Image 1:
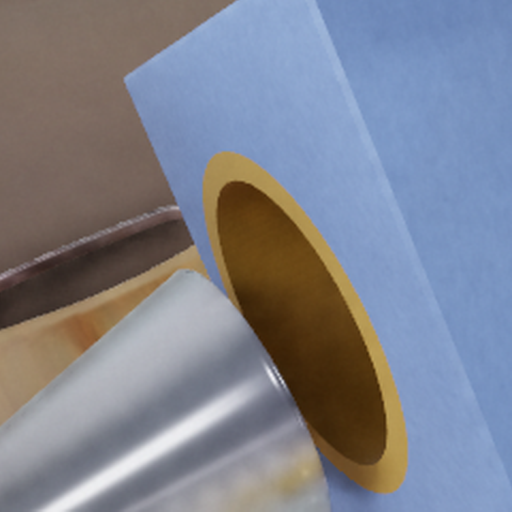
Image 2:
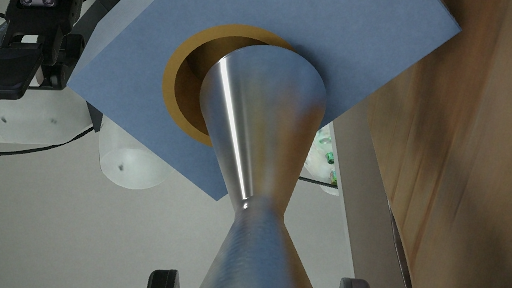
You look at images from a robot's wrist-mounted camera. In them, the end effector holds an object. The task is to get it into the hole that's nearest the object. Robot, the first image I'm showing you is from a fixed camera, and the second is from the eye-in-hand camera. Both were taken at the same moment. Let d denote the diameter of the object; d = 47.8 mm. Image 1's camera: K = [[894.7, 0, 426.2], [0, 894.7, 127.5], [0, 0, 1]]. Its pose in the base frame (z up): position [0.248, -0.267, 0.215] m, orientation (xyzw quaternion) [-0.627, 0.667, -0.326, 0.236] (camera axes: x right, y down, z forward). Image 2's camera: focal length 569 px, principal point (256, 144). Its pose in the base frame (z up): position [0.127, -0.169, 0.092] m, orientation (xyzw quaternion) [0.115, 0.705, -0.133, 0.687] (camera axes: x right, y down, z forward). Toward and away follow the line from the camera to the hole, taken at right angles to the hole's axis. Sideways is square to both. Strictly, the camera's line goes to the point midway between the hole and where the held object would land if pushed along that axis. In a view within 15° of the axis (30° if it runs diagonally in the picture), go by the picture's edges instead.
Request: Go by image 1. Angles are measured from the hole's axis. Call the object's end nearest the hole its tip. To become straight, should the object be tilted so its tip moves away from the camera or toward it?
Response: It should be tilted so its tip moves toward the camera.
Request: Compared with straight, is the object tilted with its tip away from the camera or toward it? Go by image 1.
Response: It's tilted with its tip away from the camera.
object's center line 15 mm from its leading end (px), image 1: (158, 459)
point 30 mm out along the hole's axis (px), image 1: (111, 426)
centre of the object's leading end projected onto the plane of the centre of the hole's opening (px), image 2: (262, 87)
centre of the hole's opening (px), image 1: (293, 323)
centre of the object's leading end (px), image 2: (262, 102)
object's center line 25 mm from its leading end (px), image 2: (261, 140)
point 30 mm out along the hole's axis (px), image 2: (234, 137)
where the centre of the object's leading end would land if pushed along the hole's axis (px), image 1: (303, 372)
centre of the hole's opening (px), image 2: (236, 92)
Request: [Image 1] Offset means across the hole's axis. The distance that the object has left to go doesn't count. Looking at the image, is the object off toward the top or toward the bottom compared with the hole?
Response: It's off toward the bottom of the image.
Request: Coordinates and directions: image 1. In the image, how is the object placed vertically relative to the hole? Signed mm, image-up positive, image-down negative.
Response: -7.4 mm
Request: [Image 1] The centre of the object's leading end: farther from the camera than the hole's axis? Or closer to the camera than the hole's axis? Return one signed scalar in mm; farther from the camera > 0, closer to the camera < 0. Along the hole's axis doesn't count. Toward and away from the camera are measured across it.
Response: 7.6
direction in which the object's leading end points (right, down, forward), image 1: [0.77, -0.36, 0.53]
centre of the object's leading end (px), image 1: (246, 406)
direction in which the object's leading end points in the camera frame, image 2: [0.03, -0.59, 0.81]
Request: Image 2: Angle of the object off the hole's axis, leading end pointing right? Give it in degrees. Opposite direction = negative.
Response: 1
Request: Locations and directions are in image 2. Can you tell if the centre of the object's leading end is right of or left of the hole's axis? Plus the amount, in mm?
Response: 10.3 mm right
